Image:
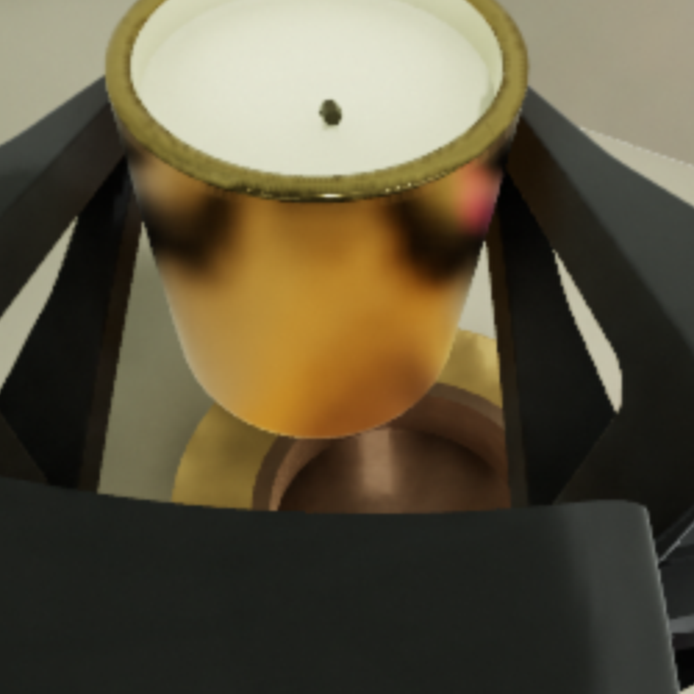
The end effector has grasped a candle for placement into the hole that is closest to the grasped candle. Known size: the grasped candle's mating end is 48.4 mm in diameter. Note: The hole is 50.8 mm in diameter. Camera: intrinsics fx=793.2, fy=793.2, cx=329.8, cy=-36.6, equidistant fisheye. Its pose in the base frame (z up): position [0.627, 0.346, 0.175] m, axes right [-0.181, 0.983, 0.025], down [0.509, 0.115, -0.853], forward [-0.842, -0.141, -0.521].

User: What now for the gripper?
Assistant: Shift the candle 21 mm right and 22 mm towards the camera. Then slide it straight in.
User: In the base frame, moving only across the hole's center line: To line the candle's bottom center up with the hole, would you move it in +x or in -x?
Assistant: +x
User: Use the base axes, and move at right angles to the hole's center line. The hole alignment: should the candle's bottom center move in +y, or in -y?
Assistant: +y
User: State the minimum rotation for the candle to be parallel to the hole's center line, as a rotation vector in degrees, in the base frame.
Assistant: [-1, 1, 0]
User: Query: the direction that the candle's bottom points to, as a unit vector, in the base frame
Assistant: [0.02, 0.02, -1.00]
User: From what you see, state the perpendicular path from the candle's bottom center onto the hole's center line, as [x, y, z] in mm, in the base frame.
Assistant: [21.3, 21.7, 0.0]
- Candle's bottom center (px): (316, 325)
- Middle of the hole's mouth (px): (408, 506)
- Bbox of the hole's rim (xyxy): [270, 393, 542, 633]
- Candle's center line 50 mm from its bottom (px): (316, 115)
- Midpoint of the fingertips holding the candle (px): (317, 98)
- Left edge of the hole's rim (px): (272, 489)
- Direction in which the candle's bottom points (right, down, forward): [-0.01, 0.86, 0.51]
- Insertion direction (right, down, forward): [-0.03, 0.85, 0.52]
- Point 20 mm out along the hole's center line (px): (421, 468)
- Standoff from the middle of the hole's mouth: 27 mm
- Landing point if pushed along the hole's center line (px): (314, 395)
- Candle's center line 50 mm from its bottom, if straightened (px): (321, 120)
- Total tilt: 1°
